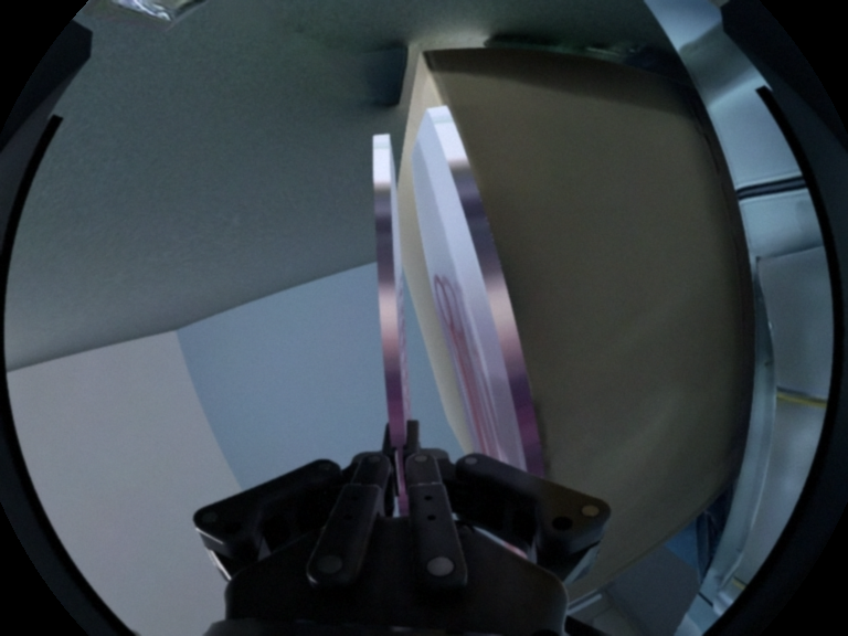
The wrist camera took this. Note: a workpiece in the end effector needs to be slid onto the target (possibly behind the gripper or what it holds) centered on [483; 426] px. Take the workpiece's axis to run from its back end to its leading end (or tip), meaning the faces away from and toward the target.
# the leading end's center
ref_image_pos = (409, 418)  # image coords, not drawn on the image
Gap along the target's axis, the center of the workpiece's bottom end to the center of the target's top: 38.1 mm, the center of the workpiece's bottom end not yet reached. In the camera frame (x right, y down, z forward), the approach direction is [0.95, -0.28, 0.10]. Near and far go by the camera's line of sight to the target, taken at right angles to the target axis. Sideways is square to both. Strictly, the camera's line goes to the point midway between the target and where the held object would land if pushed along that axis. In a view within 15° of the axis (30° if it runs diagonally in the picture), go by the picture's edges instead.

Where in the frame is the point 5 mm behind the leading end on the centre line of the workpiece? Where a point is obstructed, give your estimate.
(400, 418)
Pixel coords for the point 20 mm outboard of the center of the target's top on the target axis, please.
(449, 438)
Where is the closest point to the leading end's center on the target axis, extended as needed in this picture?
(417, 448)
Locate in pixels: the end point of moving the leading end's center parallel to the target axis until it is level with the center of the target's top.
(468, 399)
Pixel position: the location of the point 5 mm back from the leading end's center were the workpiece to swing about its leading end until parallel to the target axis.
(401, 420)
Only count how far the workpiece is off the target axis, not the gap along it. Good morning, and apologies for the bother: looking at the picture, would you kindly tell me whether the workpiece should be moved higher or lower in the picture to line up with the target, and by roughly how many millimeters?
Lower, by 18.4 mm
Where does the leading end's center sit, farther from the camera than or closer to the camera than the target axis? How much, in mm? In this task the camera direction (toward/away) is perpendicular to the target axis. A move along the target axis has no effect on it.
Hard to tell from this view: somewhere between 10.0 mm farther and 25.0 mm farther. A closer look or another angle would help.
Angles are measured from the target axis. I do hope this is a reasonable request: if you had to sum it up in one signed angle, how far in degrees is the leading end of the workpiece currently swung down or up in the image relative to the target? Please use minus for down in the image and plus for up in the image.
-14°
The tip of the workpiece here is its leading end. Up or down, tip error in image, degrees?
Down 14°
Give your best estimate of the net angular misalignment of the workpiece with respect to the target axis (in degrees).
14°
